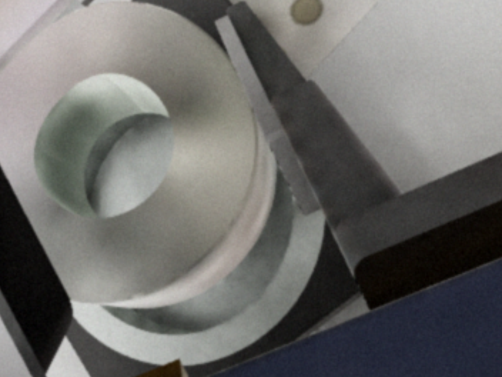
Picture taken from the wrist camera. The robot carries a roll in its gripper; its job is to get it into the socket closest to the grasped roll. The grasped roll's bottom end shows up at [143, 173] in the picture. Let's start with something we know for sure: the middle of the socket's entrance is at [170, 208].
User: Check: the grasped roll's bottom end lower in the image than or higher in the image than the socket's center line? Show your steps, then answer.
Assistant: Leading end at [143, 173], socket at [170, 208]
Gap along the axis ≈ 19.6 mm
Pushed straight in, it lands at [169, 182]
Its miss has a component of 24.4 px toward the top of the picture
Scale that way ≈ 3.66 px/mm
Offset = 24.4 / 3.66 = 6.7 mm
=> higher
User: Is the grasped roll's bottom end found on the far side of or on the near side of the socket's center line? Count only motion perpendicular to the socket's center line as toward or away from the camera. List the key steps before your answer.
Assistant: Leading end at [143, 173], socket at [170, 208]
Gap along the axis ≈ 19.6 mm
Pushed straight in, it lands at [169, 182]
Its miss has a component of 7.4 px to the far side
Scale that way ≈ 3.41 px/mm
Offset = 7.4 / 3.41 = 2.2 mm
=> far side
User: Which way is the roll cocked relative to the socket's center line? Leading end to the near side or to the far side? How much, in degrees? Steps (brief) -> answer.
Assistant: Leading end at [143, 173]
20 mm back along its center line: [116, 154]
If it were straight, that would be at [109, 161]
The difference has a component of 4.0 px to the near side
At about 3.99 px/mm, that's 4.0 / 3.99 = 1.0 mm
Its rear end leans asin(1.0 / 20) = 3° that way, so its leading end points to the far side
=> 3 degrees to the far side
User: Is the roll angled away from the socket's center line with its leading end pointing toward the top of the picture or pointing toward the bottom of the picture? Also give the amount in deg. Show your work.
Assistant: Leading end at [143, 173]
20 mm back along its center line: [116, 154]
If it were straight, that would be at [109, 161]
The difference has a component of 8.6 px toward the top of the picture
At about 4.44 px/mm, that's 8.6 / 4.44 = 1.9 mm
Its rear end leans asin(1.9 / 20) = 5° that way, so its leading end points toward the bottom of the picture
=> 5 degrees down
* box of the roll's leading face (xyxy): [23, 49, 276, 307]
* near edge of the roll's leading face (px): [270, 212]
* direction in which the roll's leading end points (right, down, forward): [0.31, 0.25, 0.92]
